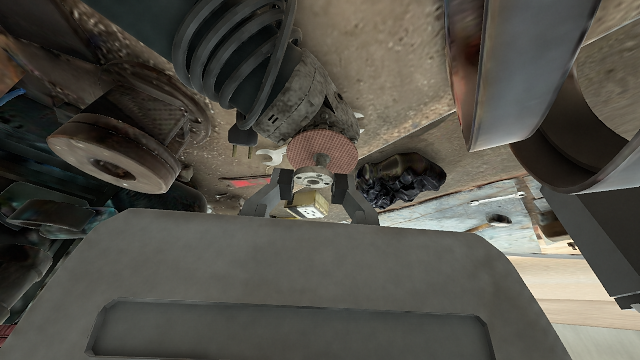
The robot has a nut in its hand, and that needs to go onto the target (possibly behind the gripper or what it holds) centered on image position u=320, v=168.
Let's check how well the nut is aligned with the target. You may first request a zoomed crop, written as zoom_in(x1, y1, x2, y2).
zoom_in(280, 120, 380, 220)
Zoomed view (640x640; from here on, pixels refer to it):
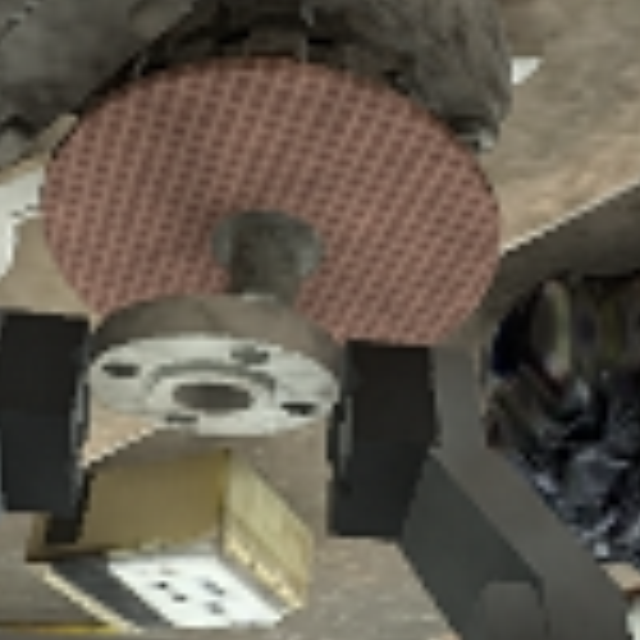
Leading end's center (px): (216, 351)
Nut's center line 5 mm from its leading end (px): (213, 390)
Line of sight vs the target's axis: 52 deg
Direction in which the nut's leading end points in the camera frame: [0.06, -0.92, 0.39]
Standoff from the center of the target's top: 15 mm
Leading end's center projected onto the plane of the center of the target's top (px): (229, 258)
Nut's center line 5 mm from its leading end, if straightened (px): (211, 385)

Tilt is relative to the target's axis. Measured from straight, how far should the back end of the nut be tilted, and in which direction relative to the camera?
12°, toward the camera

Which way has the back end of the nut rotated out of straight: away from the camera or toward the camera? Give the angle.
Away from the camera, 12°

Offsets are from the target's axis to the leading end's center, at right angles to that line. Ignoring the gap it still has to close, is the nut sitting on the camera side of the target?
Yes

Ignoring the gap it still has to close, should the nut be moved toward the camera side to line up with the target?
No
